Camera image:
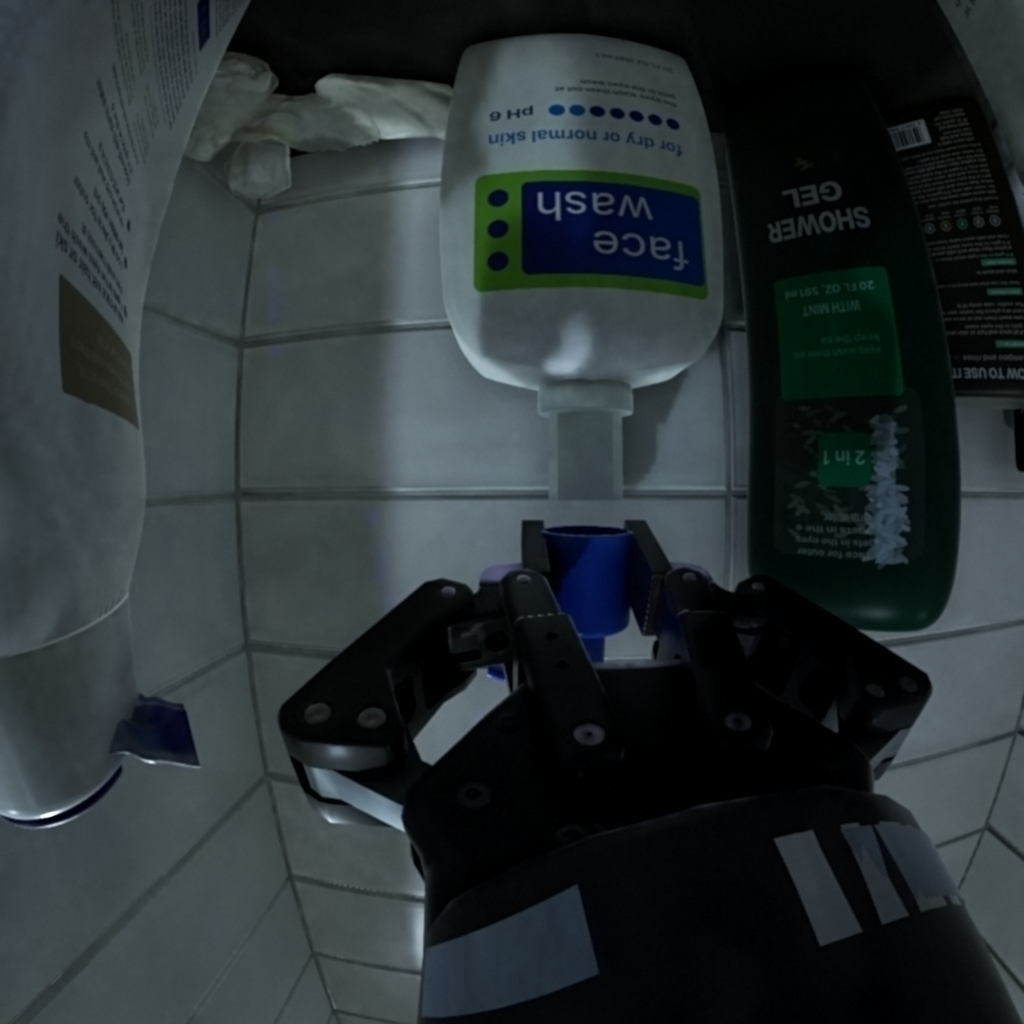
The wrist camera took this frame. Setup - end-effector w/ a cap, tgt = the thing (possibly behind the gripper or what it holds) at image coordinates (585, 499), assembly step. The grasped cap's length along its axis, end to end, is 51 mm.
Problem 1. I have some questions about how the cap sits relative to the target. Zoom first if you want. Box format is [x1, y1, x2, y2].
[480, 440, 700, 660]
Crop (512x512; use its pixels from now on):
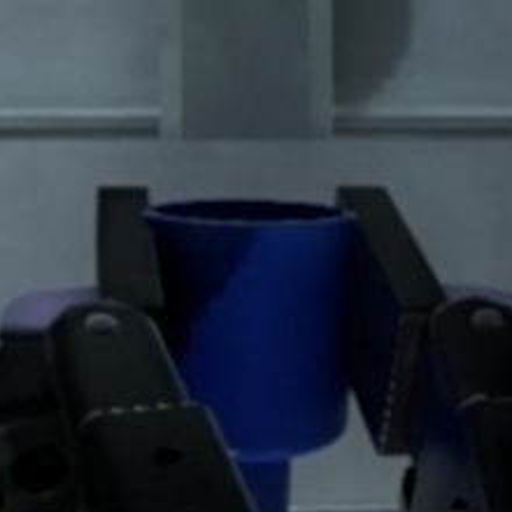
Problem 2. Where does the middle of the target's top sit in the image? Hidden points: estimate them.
(246, 138)
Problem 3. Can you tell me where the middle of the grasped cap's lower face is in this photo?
(248, 210)
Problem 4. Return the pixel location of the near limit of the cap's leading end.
(248, 224)
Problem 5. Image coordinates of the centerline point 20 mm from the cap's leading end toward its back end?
(244, 354)
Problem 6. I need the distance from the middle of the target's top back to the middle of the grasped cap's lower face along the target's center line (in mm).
9.4 mm
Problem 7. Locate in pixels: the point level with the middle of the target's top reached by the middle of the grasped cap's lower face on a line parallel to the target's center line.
(248, 140)
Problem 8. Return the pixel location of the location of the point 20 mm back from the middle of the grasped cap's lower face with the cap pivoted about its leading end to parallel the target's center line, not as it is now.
(246, 355)
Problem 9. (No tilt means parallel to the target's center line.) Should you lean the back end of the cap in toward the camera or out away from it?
toward
